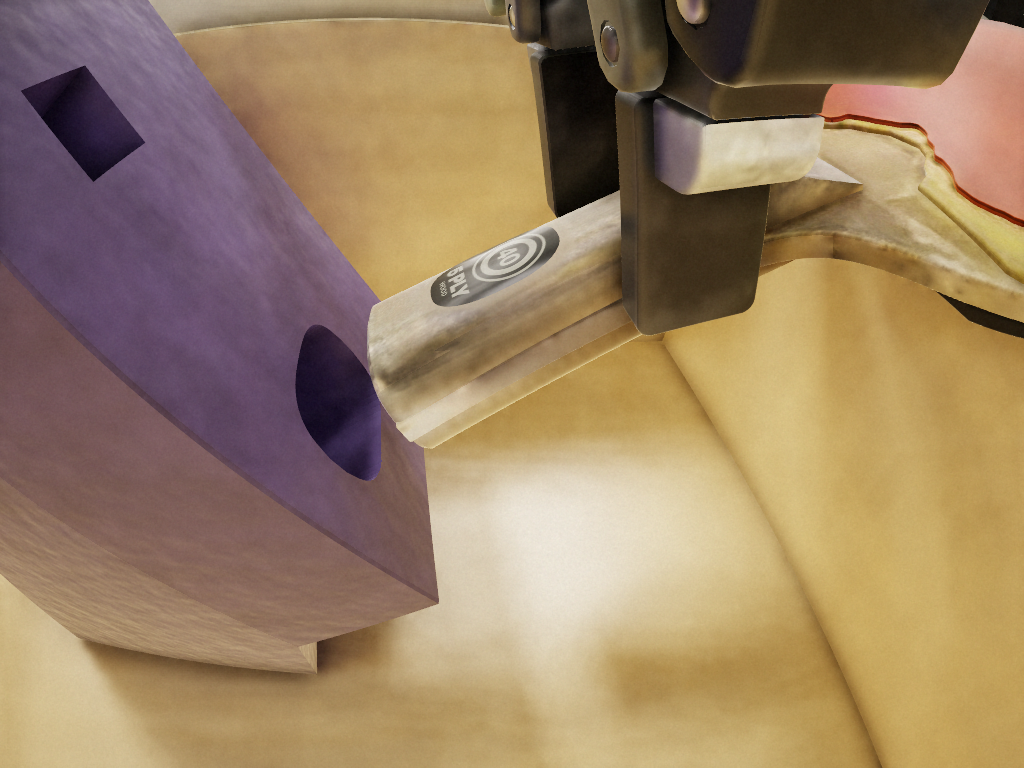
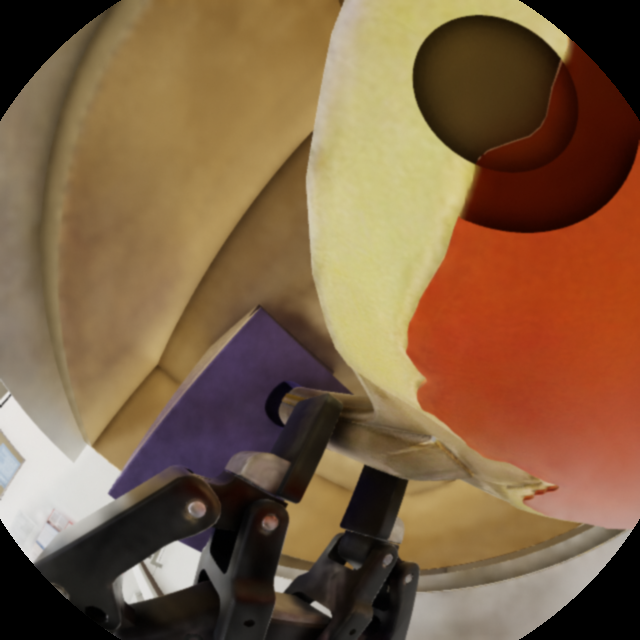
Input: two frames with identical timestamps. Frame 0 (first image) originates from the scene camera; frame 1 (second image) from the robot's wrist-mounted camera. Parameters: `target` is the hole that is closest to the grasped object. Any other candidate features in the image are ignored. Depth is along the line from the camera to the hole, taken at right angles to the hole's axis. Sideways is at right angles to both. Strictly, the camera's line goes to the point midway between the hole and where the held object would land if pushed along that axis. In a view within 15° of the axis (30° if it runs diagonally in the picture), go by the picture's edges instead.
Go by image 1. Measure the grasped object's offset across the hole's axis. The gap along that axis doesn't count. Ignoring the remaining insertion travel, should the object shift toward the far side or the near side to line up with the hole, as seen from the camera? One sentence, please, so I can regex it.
It should shift toward the far side.
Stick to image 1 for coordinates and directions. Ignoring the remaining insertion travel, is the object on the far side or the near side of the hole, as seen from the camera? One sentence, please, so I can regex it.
It is on the near side.
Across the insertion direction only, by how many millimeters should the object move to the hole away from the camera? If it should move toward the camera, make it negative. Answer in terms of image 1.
+1.0 mm
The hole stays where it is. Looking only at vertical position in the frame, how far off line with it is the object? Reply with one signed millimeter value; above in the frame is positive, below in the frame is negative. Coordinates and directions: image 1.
-1.4 mm
